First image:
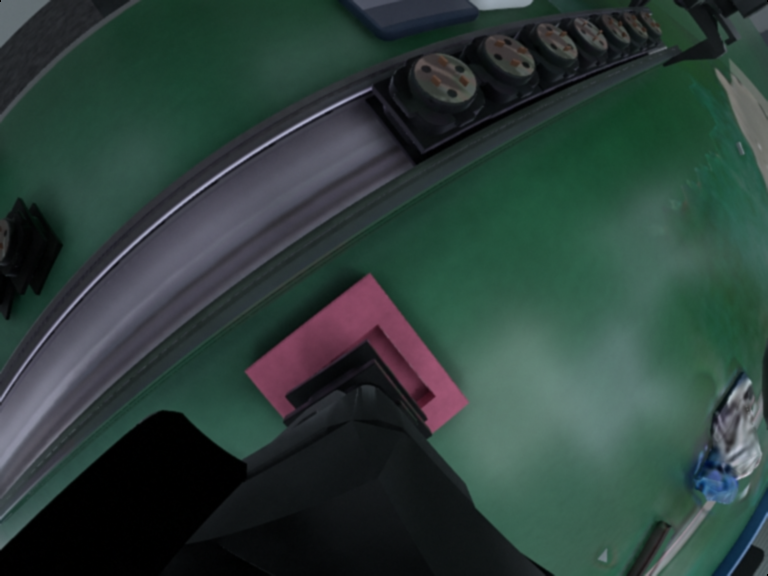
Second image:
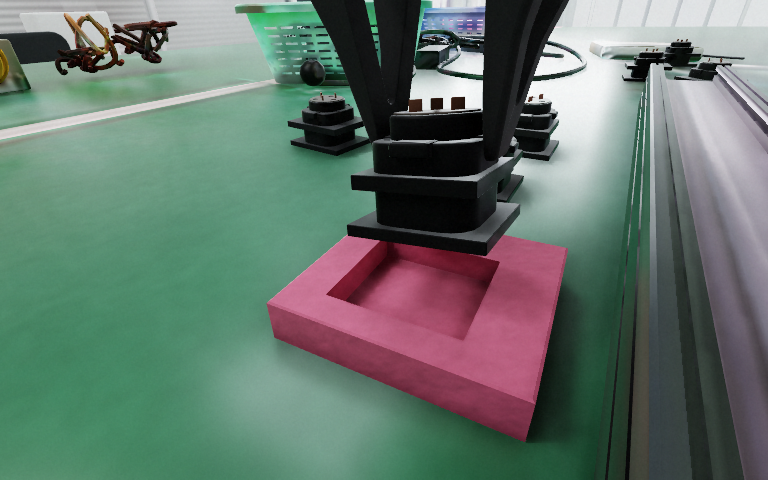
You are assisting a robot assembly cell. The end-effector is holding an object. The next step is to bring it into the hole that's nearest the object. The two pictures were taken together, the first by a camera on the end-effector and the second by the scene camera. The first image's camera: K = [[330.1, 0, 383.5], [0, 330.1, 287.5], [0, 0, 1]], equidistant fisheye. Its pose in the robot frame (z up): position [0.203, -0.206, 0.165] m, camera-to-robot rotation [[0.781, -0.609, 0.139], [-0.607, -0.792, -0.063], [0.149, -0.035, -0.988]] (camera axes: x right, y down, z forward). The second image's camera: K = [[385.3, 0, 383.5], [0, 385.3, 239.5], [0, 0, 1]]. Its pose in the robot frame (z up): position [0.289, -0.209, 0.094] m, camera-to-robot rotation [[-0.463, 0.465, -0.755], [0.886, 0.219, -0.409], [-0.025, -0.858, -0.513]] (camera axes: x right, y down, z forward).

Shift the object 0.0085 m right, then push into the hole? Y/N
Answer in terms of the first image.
No. Tilt the object's back end 6 degrees right and 9 degrees closer to the camera, pivoting on its leading end. Then make that move, and push it straight in.
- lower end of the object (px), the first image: (357, 406)
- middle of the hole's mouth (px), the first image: (372, 390)
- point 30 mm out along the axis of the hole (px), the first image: (381, 410)
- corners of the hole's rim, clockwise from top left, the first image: (305, 380), (378, 323), (436, 396), (367, 450)
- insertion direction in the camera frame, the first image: [-0.15, 0.04, 0.99]
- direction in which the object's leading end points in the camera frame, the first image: [-0.10, -0.15, 0.98]
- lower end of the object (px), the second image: (437, 224)
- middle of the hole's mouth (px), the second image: (417, 277)
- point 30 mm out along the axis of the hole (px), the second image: (419, 196)
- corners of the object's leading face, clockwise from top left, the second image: (347, 236), (406, 204), (520, 214), (486, 257)
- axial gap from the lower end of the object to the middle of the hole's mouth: 0.0174 m
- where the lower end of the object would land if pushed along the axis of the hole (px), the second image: (435, 268)
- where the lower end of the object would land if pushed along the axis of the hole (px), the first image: (354, 394)
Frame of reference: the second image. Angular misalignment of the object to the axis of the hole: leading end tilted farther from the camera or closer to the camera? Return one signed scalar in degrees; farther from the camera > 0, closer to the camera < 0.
-11
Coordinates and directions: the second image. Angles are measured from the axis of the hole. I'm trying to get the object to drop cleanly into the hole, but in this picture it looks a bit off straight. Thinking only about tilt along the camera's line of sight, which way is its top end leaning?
Away from the camera
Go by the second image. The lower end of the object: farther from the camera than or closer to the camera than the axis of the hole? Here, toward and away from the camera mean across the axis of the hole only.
farther
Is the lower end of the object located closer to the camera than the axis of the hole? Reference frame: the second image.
no
